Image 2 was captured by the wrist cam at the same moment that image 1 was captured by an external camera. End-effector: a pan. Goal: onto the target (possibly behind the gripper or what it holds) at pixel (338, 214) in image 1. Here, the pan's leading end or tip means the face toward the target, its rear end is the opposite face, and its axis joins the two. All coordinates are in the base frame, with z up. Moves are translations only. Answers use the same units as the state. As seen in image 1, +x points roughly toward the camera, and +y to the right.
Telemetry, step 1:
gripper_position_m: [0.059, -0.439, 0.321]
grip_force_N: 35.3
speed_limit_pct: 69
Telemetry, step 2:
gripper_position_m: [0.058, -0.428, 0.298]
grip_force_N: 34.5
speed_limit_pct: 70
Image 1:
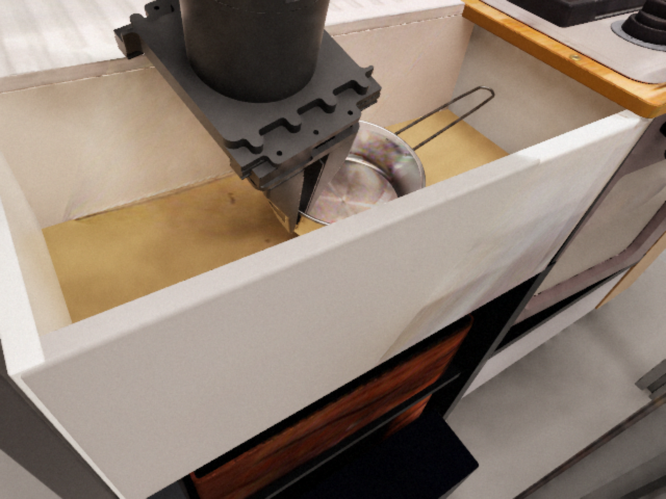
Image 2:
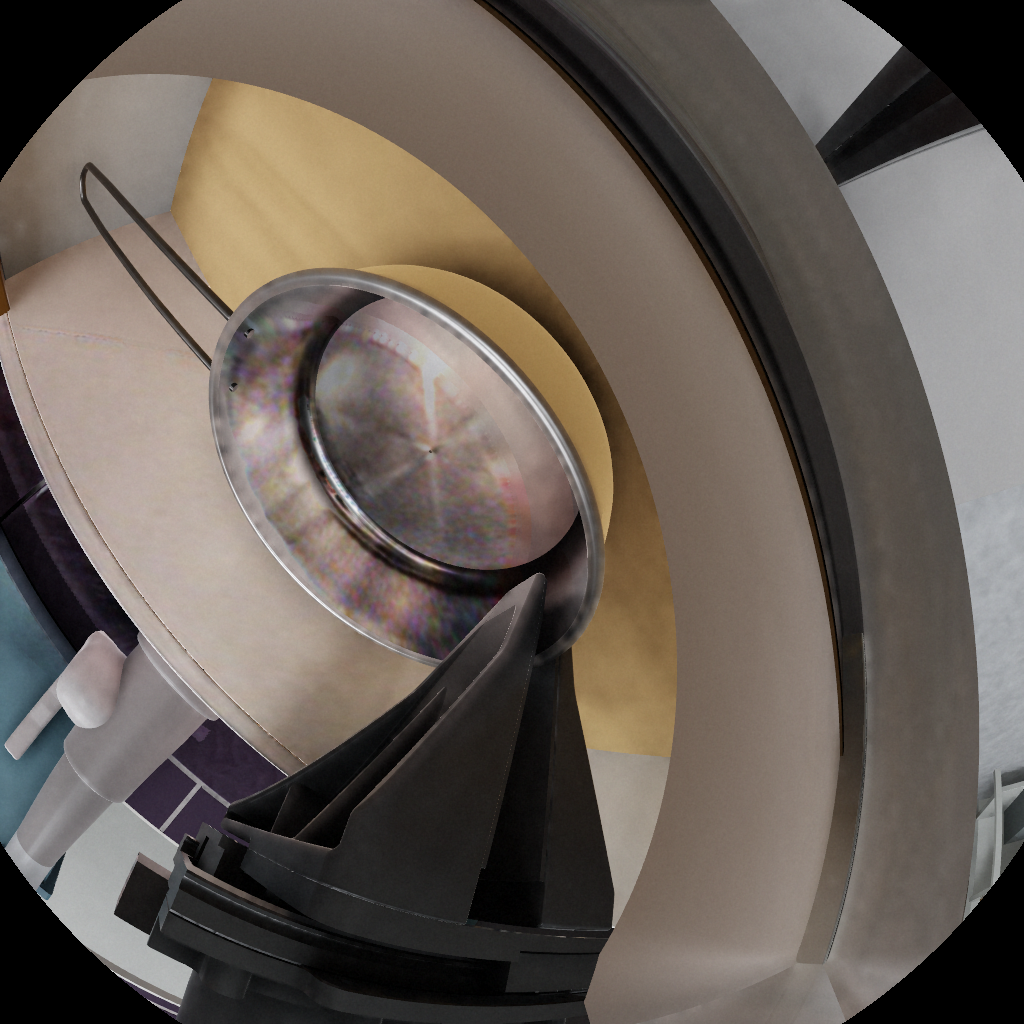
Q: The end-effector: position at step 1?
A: [0.059, -0.439, 0.321]

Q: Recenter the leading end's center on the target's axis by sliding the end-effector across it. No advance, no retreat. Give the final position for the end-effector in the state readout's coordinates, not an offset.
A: [0.060, -0.430, 0.298]

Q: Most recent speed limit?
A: 70%
